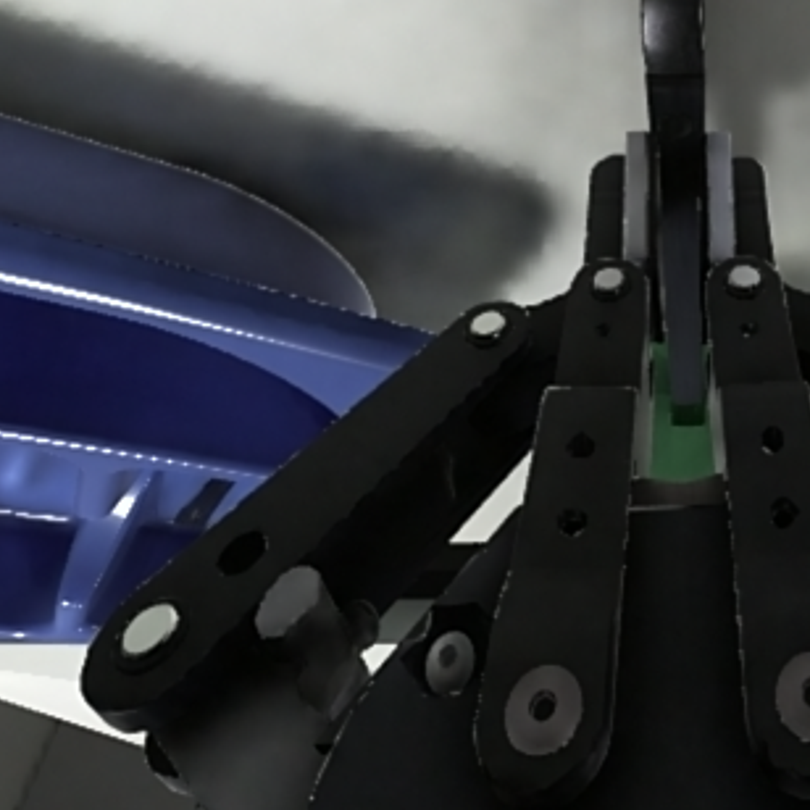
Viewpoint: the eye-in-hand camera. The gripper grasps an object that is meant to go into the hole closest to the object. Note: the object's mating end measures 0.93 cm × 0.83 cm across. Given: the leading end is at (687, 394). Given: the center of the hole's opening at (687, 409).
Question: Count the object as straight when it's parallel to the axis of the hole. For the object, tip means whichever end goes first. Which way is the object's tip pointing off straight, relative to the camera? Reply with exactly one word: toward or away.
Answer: toward
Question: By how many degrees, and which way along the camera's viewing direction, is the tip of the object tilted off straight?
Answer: 8° toward the camera
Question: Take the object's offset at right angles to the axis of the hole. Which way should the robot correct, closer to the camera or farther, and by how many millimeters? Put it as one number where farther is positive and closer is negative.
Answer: -3.4 mm
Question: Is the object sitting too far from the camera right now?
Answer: Yes
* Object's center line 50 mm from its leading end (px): (683, 278)
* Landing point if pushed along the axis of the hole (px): (688, 397)
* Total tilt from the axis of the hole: 8°
